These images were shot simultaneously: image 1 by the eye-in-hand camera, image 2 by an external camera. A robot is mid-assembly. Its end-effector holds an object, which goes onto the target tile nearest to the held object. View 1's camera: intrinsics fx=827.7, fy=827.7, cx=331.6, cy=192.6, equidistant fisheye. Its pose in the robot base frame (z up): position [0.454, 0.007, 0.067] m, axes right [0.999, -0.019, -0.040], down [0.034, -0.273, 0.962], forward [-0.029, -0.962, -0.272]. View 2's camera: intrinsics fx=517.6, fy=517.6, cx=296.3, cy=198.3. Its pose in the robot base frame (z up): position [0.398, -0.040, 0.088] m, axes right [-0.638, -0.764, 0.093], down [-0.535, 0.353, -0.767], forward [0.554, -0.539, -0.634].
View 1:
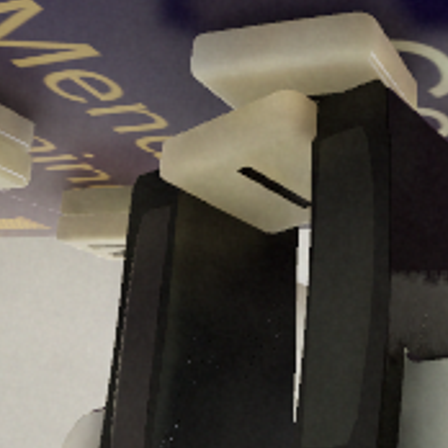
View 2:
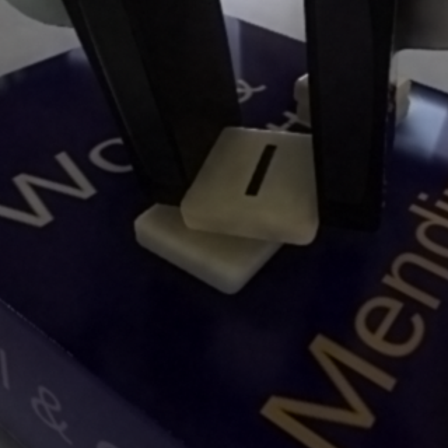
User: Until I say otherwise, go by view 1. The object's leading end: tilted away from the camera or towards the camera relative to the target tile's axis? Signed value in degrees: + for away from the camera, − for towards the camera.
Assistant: 11
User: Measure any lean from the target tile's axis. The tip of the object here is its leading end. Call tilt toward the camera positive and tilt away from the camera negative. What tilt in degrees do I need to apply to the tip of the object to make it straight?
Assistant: +11°
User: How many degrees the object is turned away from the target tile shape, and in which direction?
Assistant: 18° counterclockwise
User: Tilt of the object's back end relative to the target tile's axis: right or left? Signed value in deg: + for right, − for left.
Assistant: 0
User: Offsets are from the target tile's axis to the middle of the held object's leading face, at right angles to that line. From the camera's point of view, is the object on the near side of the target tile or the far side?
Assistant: The far side.
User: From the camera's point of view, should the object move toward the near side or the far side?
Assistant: Toward the near side.
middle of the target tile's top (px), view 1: [308, 99]
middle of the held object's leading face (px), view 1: [279, 152]
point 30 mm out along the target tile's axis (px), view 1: [294, 392]
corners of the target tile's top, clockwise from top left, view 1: [182, 73], [369, 50], [421, 124], [262, 137]
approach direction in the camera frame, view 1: [0.04, -0.96, 0.27]
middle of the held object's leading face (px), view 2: [264, 190]
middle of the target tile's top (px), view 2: [220, 212]
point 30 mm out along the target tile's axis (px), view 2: [220, 20]
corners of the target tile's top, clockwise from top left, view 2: [127, 220], [210, 160], [306, 204], [233, 278]
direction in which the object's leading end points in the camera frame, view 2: [0.06, 0.70, 0.71]
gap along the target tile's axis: 4.0 mm
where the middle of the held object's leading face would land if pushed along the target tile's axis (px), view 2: [263, 210]
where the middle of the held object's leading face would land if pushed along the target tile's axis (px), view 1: [282, 118]
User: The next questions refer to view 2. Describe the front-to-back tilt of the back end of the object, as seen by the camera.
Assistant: Leaning toward the camera
